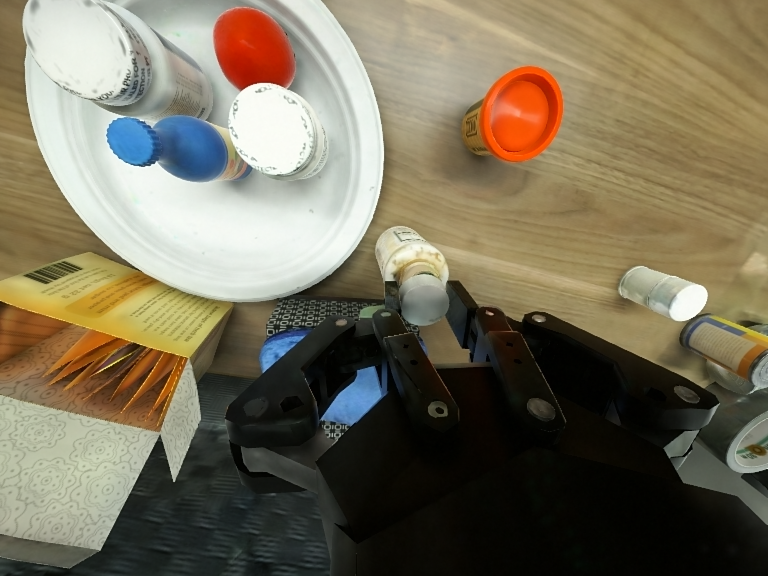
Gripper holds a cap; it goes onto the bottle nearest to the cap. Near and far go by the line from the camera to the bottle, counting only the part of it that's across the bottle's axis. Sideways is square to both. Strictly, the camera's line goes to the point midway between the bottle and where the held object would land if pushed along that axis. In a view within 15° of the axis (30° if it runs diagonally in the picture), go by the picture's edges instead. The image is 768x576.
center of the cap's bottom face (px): (421, 295)
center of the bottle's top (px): (424, 288)
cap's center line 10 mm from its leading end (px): (424, 305)
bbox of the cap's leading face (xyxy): [397, 274, 445, 315]
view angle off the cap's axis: 33 degrees
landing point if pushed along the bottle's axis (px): (419, 292)
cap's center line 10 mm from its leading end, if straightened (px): (425, 302)
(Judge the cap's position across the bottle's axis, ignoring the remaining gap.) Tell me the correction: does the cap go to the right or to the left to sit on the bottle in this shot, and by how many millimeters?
To the right, 3.7 millimeters
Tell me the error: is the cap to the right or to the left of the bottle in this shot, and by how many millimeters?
To the left, 3.7 millimeters
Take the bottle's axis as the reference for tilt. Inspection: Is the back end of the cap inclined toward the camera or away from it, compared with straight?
The back end is inclined 6° away from the camera.
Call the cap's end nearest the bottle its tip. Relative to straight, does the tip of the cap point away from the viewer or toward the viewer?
toward
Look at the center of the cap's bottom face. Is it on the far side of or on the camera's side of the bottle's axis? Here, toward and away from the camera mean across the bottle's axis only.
far side
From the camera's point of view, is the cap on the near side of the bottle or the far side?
The far side.
